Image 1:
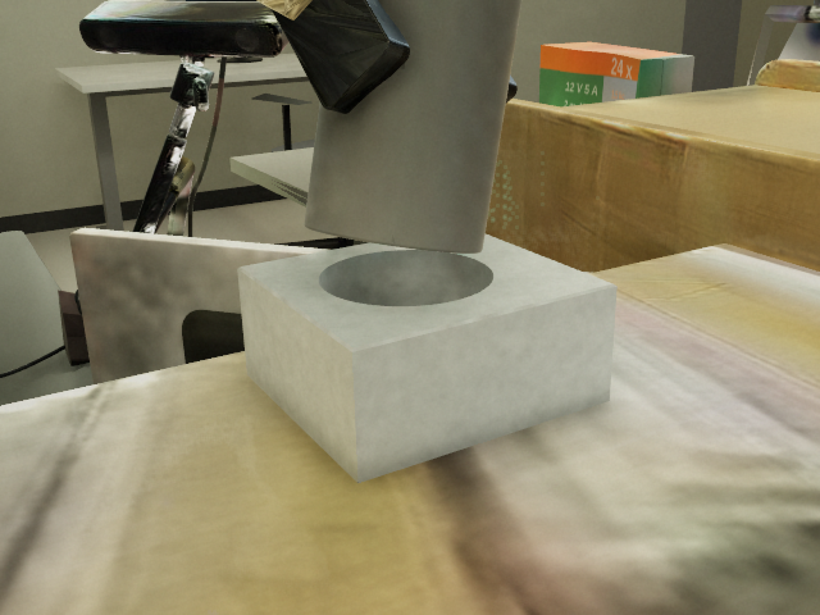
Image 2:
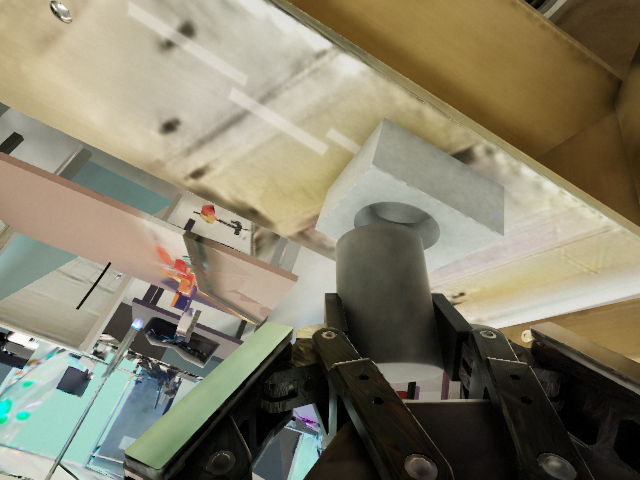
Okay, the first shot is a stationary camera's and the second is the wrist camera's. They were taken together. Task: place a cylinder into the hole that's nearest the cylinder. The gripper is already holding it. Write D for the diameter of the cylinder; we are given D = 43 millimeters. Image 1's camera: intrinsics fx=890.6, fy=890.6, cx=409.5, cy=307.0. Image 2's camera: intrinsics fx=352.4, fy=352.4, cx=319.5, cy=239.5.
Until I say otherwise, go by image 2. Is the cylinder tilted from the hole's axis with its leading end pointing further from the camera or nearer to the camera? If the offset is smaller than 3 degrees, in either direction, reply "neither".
neither
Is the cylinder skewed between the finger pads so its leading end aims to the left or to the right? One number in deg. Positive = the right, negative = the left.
0
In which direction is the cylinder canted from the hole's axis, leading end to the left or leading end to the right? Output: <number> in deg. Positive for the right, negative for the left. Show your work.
Leading end at [378, 246]
50 mm back along its center line: [387, 346]
If it were straight, that would be at [356, 342]
The difference has a component of 31.5 px to the right
At about 2.37 px/mm, that's 31.5 / 2.37 = 13.3 mm
Its tail end leans asin(13.3 / 50) = 15° that way, so its leading end points to the left
Answer: -15
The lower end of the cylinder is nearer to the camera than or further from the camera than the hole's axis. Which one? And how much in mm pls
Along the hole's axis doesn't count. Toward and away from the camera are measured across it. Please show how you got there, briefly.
Image 2: leading end at [378, 246], hole at [395, 229]
Image 1: leading end at [393, 239], hole at [406, 275]
Let g be the gap along the axis, d the offset away from image 2's camera, and s the offset to the right in image 2
s ≈ -6.7 mm
In image 2 it looks 9.9 mm out along the axis: 0.82 g + 0.58 d + 0.01 s = 9.9
In image 1 it looks 8.8 mm out along the axis: 0.95 g - 0.18 d + 0.27 s = 8.8
Solving: g = 11.4 mm, d = 1.1 mm
Answer: further, 1.1 mm
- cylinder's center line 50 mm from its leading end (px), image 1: [424, 25]
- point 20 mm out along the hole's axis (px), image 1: [404, 197]
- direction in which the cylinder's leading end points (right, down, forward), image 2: [0.01, -0.85, 0.52]
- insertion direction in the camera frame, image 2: [0.27, -0.82, 0.51]
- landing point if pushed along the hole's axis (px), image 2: [382, 228]
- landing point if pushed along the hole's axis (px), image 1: [394, 284]
